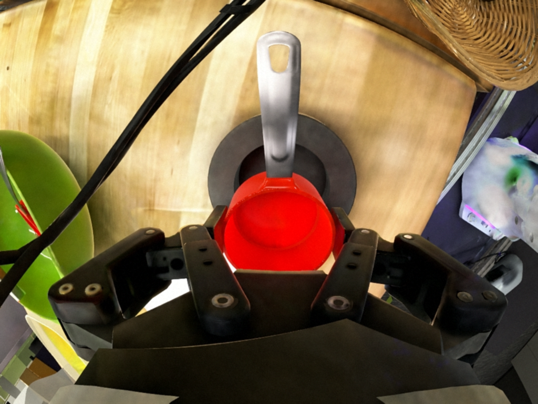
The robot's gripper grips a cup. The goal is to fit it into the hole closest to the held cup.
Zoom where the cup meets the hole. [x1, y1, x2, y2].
[180, 60, 410, 290]
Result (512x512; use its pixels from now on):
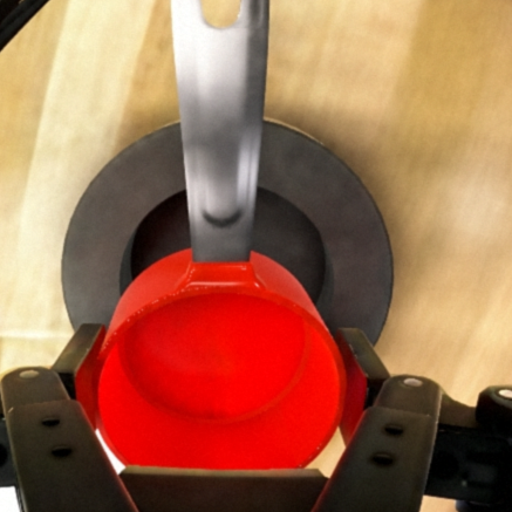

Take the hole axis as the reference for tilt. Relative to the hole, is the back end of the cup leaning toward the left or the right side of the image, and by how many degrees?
Toward the right side, 5 degrees

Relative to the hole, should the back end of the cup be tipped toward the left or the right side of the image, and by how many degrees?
Toward the left side, 5 degrees

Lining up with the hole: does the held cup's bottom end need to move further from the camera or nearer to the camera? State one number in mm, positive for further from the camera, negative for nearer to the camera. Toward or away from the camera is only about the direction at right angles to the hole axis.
-12.3

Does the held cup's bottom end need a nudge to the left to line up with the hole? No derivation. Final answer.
No

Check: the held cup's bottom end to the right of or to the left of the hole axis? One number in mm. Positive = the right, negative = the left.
-2.1

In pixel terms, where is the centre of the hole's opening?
[226, 289]

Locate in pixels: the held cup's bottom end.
[214, 342]

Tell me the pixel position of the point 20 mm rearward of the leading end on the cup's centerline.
[217, 379]

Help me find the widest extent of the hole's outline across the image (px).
215

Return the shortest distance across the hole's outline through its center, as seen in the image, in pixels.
200

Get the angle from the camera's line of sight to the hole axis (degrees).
21

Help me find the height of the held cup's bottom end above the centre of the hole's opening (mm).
11.2

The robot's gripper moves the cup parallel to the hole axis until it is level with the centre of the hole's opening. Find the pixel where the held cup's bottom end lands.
[216, 326]
